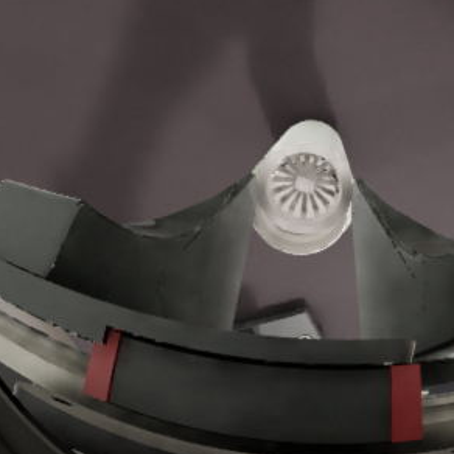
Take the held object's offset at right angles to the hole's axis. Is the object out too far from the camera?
No
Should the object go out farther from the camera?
Yes
